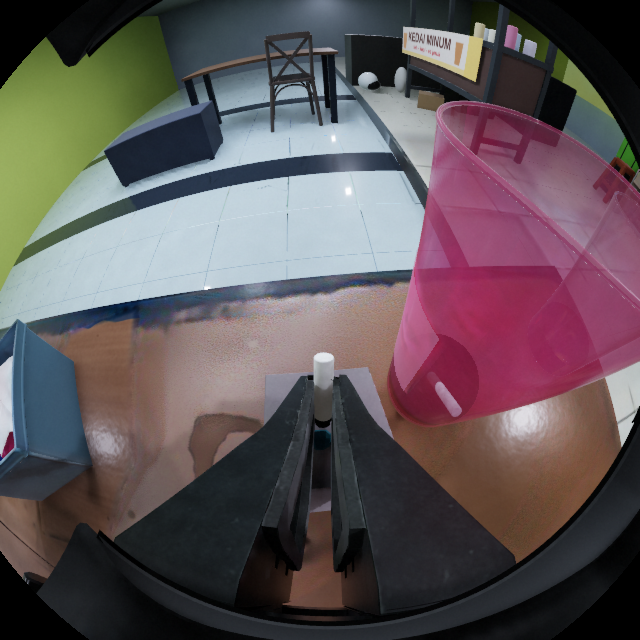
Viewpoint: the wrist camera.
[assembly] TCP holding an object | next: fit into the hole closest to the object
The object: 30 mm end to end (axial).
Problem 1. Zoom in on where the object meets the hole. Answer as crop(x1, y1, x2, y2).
crop(270, 350, 400, 480)
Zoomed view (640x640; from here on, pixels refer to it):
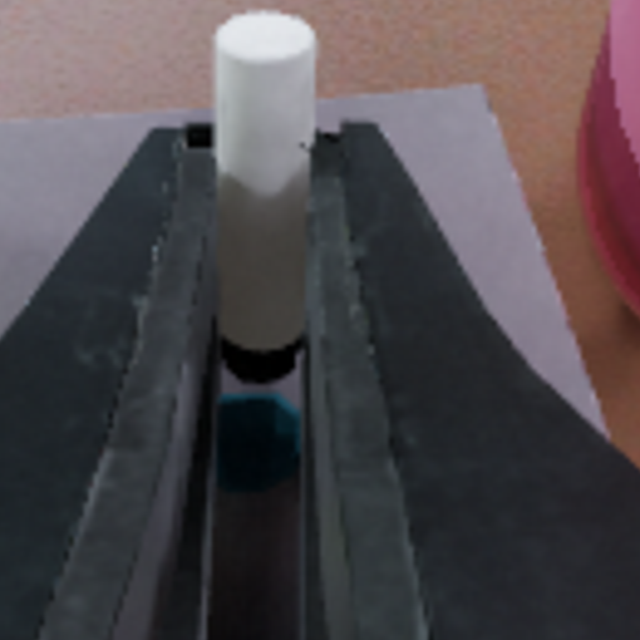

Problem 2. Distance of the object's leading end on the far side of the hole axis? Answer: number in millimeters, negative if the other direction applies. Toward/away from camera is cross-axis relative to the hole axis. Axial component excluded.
1.8

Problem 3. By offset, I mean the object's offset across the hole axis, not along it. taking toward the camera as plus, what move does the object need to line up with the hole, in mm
+1.8 mm

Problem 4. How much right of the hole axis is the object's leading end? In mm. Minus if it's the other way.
0.5

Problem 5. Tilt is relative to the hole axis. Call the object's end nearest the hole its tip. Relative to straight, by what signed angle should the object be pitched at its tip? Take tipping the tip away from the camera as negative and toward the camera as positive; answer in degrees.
-13°
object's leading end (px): (258, 375)
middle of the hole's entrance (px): (250, 441)
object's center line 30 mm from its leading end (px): (263, 35)
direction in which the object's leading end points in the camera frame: [0.00, 0.94, 0.35]
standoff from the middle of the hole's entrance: 7.0 mm
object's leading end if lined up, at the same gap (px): (252, 394)
